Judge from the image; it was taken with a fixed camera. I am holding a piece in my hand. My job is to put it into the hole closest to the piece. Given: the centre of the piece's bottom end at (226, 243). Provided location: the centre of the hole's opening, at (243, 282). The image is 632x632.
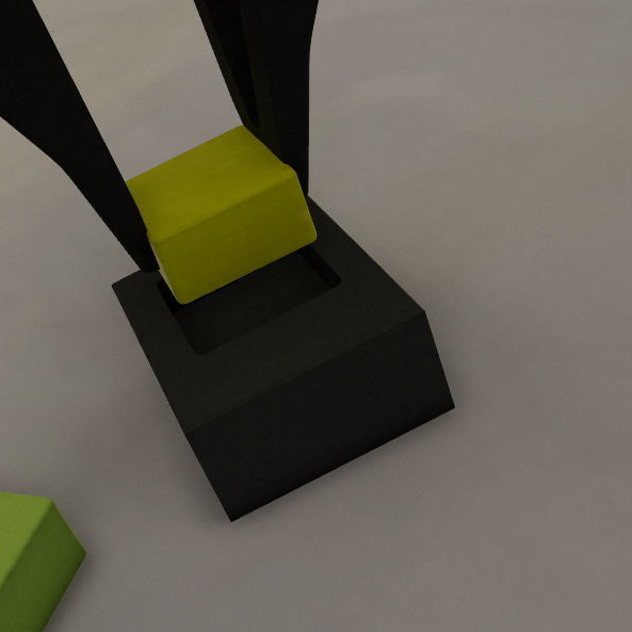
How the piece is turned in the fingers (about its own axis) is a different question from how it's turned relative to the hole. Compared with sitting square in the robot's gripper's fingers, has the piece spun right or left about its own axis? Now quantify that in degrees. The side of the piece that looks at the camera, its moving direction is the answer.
right, 0.4°

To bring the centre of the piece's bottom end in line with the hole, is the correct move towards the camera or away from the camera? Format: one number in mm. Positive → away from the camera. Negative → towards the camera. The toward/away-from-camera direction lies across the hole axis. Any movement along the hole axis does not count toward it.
-2.2

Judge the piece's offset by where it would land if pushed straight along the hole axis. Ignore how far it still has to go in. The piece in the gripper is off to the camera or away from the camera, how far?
Away from the camera, 2.2 mm.

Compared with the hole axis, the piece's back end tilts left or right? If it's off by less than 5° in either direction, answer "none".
none

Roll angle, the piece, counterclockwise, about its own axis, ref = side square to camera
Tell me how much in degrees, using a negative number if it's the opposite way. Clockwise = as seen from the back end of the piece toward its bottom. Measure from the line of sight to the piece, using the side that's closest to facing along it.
8.2

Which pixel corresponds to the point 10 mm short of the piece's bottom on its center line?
(209, 200)

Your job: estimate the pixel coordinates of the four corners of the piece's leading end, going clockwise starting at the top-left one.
(143, 245), (266, 185), (321, 240), (181, 309)

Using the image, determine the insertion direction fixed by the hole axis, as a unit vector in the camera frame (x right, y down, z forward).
[0.39, 0.74, 0.55]

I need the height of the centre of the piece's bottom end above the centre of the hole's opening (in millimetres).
8.3 mm

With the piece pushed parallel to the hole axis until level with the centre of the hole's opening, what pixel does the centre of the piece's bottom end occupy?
(241, 276)

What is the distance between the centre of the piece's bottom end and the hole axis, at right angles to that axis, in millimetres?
2.2 mm
